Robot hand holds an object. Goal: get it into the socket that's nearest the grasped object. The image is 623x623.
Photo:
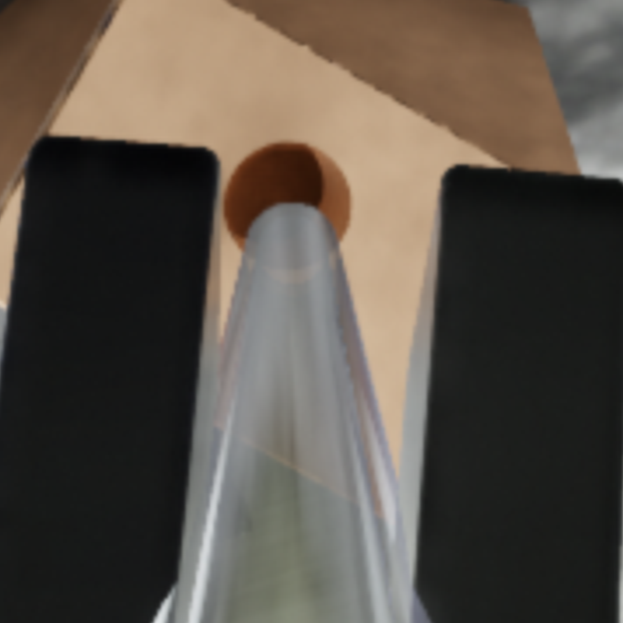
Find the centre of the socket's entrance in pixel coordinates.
(287, 206)
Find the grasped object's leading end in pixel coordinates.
(291, 249)
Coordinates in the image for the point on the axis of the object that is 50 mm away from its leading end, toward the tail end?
(291, 294)
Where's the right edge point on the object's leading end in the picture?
(338, 249)
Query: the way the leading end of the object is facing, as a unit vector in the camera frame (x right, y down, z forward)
[0.01, -0.12, 0.99]
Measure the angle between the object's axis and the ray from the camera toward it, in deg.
5°
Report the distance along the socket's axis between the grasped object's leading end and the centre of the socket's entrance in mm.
Hard to tell from nearly end-on: about 0 to 15 mm. A side view would settle it.
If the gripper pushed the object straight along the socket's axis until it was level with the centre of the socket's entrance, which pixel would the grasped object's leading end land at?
(291, 248)
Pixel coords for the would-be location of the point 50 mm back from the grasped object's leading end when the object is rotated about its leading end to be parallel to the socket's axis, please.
(341, 305)
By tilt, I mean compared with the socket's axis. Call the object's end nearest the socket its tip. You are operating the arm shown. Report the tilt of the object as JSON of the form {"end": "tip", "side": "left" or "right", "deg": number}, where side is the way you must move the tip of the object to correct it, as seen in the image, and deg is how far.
{"end": "tip", "side": "left", "deg": 5}
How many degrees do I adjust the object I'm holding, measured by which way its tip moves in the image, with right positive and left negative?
-5°
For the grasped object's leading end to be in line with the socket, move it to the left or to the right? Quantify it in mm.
left, 0.4 mm
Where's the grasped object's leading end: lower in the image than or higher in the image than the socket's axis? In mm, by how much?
lower, 4.6 mm
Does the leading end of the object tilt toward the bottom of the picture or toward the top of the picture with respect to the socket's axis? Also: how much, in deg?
down, 1°
